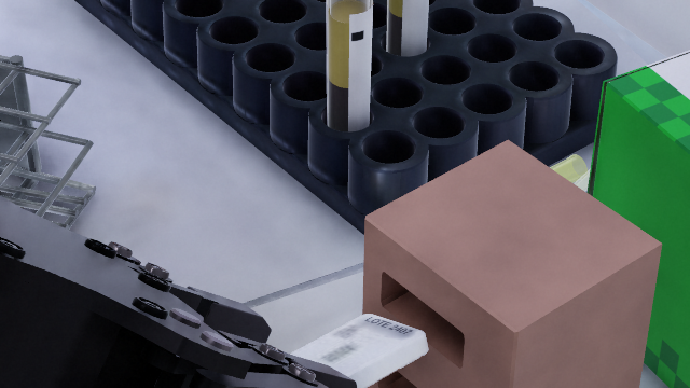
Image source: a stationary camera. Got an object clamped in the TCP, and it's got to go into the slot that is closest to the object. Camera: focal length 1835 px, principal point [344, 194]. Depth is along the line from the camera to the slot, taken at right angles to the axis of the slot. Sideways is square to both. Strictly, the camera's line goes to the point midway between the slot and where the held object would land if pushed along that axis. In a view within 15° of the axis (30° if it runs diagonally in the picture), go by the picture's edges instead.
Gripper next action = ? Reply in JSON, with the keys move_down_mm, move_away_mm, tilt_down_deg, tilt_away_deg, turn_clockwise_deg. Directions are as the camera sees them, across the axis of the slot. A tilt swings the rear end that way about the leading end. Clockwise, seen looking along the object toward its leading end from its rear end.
{"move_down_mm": 0.3, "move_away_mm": -0.3, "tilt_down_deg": 1, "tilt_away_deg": 2, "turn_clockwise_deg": 22}
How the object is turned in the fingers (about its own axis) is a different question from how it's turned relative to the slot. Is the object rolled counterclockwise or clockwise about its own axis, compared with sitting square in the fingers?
Counterclockwise
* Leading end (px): [399, 330]
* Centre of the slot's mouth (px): [421, 319]
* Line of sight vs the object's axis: 58°
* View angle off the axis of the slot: 59°
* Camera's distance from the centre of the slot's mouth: 38.4 cm
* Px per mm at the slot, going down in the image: 4.8
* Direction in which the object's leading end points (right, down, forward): [0.76, -0.37, 0.53]
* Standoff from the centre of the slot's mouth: 5.8 mm
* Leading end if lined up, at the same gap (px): [400, 331]
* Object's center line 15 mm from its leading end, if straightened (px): [343, 363]
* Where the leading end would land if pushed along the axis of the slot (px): [420, 318]
